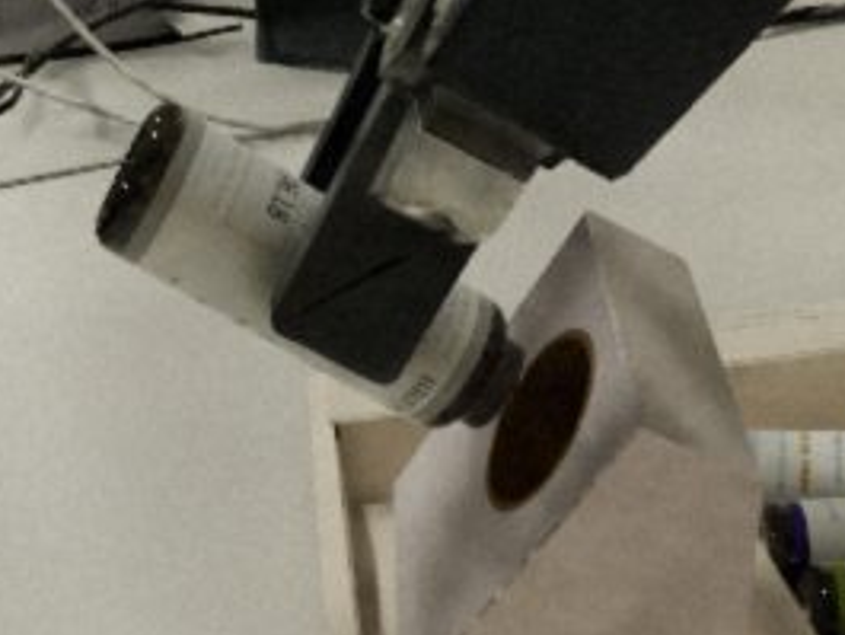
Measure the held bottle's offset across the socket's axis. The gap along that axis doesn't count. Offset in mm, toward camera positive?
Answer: -6 mm

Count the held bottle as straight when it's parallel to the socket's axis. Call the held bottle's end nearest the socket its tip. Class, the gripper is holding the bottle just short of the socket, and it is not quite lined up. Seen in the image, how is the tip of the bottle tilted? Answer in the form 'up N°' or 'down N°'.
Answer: down 6°

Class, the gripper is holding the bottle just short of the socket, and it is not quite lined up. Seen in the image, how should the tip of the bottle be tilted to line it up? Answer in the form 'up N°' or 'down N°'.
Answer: up 6°

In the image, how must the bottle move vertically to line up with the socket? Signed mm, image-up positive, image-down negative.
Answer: -2 mm

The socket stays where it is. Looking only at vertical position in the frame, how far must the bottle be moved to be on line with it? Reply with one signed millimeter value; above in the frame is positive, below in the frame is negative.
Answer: -2 mm

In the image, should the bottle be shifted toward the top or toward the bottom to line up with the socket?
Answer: Toward the bottom

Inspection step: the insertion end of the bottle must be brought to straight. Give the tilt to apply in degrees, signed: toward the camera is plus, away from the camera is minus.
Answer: 2°

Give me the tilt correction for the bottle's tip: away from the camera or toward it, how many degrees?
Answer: Toward the camera, 2°
